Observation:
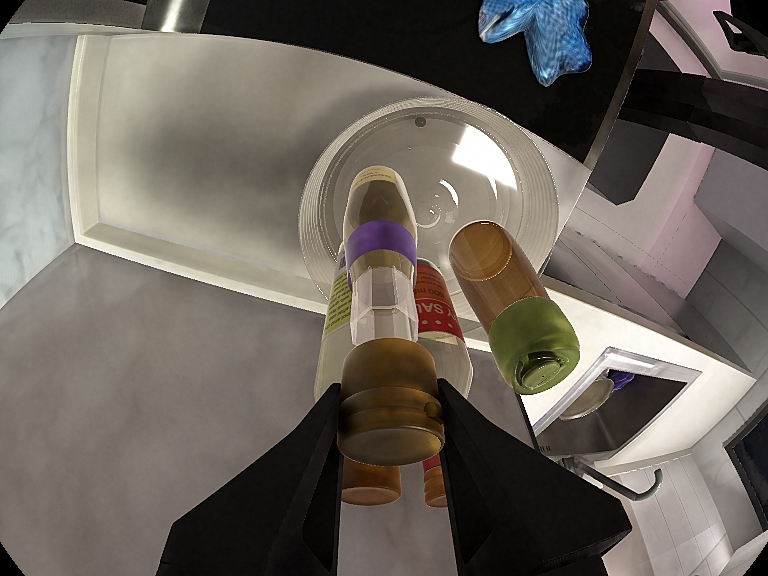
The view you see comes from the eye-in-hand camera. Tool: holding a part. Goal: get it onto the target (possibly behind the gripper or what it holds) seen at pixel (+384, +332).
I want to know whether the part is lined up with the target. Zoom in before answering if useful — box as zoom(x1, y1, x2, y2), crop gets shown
zoom(280, 270, 490, 480)
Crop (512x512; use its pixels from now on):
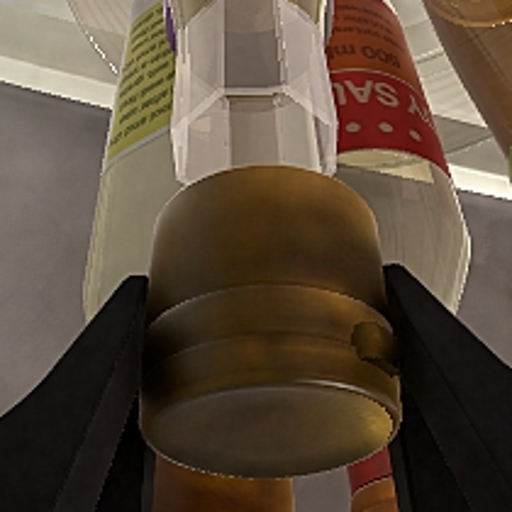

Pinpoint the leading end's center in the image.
(265, 237)

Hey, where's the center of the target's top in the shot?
(255, 152)

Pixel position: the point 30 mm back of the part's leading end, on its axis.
(270, 416)

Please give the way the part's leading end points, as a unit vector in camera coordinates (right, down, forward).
[-0.01, -0.61, 0.79]

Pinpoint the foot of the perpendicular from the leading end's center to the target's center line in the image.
(258, 219)

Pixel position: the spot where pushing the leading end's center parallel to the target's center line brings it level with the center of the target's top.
(261, 171)

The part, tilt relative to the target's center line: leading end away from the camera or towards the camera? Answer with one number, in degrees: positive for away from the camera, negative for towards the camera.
-3.6

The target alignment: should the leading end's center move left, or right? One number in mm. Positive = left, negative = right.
+0.9

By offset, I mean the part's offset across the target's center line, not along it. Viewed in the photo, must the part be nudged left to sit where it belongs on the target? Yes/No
Yes

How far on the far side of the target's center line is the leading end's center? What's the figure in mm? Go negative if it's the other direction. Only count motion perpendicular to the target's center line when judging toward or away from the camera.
+4.3
